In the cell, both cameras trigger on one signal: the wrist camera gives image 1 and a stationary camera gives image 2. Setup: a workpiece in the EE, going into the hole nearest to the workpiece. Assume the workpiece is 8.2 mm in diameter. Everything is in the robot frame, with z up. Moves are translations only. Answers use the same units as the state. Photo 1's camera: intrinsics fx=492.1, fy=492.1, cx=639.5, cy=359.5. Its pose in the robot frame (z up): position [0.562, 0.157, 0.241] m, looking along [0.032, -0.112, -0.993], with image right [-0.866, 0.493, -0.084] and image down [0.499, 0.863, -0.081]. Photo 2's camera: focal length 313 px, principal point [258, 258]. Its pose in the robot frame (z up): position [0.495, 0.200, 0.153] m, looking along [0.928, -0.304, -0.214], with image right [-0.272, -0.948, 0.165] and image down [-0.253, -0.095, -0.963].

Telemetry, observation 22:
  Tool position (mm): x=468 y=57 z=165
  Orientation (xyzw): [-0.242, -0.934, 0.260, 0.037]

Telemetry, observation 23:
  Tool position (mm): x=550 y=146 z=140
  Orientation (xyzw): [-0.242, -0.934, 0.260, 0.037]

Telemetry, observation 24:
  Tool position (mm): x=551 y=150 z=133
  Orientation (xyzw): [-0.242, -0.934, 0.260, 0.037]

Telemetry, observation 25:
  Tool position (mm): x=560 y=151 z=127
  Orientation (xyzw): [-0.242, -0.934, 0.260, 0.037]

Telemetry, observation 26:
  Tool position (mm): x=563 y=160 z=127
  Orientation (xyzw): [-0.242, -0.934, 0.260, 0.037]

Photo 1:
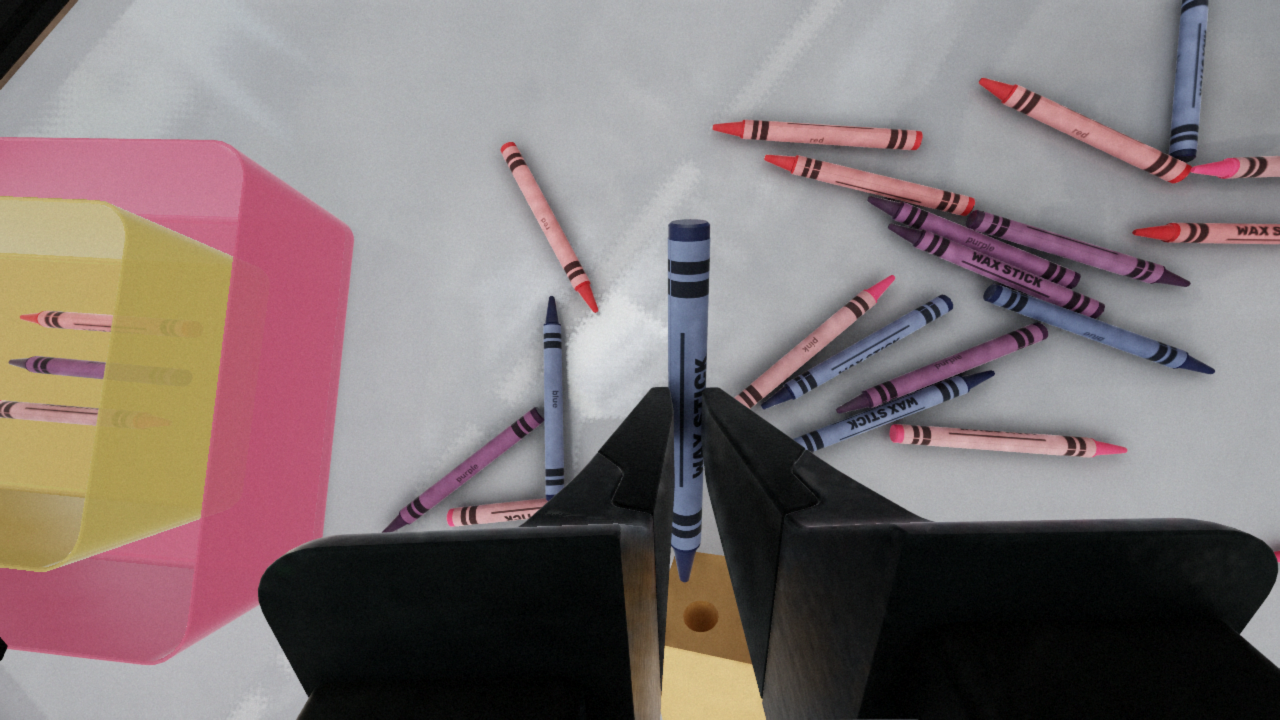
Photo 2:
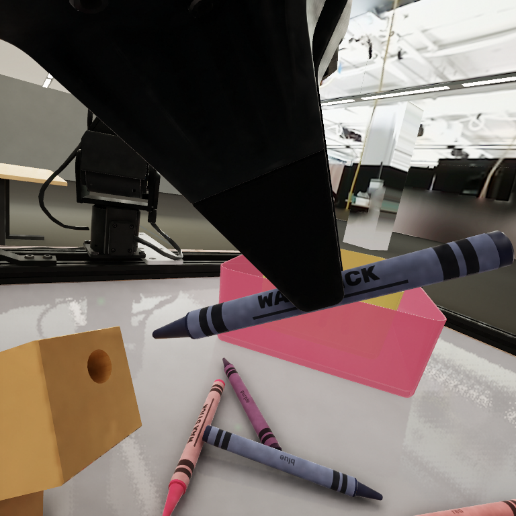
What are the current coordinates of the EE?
x=563 y=160 z=127
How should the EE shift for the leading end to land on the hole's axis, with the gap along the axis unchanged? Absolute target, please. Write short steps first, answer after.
Now at x=563 y=160 z=127
Move by x=-3 y=-1 z=-3
x: 563 - 3 = 560
y: 160 - 1 = 159
z: 127 - 3 = 124
So: x=560 y=159 z=124
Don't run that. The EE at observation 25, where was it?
x=560 y=151 z=127
